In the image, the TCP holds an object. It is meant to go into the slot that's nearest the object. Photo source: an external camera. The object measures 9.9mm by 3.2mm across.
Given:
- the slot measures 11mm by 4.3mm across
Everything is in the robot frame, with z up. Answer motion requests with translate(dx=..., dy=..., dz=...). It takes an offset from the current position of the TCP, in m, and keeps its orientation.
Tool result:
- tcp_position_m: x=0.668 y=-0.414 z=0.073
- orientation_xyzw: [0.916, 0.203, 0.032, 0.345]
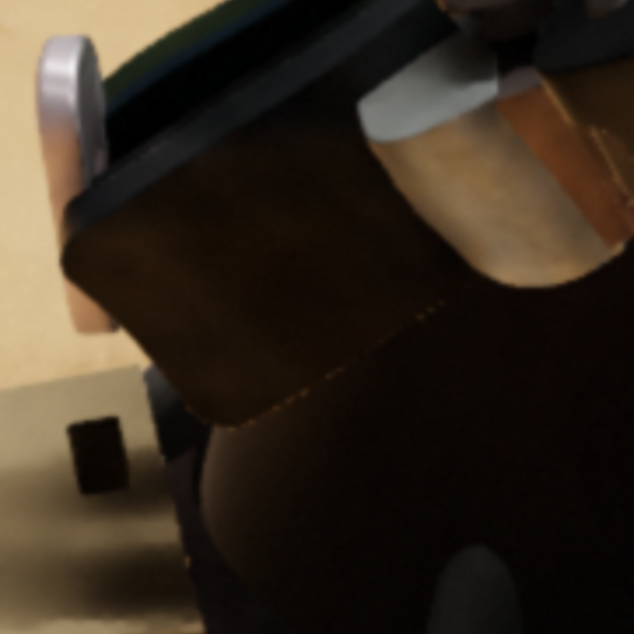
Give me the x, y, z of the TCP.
x=0.668 y=-0.414 z=0.073
